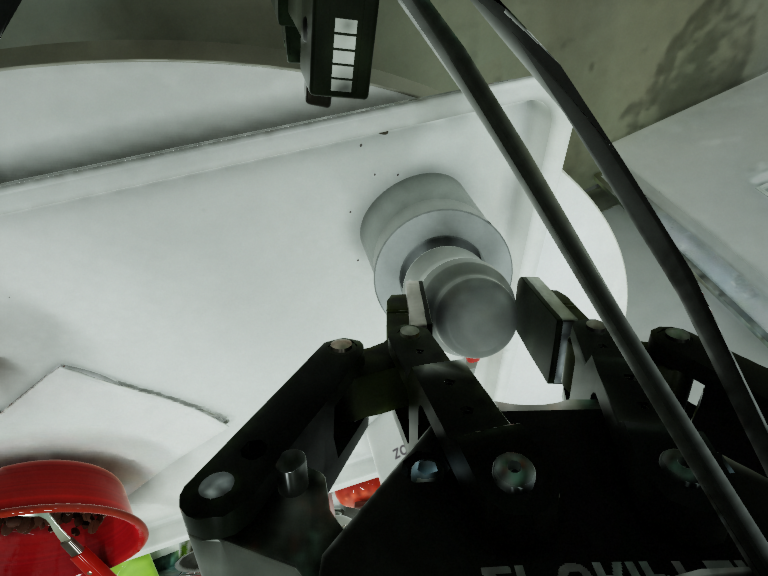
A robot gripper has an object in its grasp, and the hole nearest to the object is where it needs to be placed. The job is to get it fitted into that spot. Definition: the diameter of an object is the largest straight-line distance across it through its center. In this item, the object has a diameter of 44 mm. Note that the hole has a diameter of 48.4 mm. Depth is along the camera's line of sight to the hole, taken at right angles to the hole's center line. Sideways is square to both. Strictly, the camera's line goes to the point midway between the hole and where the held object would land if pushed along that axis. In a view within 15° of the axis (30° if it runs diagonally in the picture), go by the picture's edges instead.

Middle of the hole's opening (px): (443, 278)
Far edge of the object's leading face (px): (464, 330)
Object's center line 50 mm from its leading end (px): (467, 309)
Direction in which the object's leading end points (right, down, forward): [-0.02, -0.14, 0.99]
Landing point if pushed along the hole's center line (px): (439, 272)
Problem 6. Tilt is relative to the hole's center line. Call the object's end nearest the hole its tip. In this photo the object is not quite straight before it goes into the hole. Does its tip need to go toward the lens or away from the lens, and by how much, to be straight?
Toward the lens, 14°
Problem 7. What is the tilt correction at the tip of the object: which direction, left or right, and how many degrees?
Right, 5°
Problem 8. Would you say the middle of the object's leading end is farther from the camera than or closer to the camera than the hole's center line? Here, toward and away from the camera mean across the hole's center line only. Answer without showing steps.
Closer
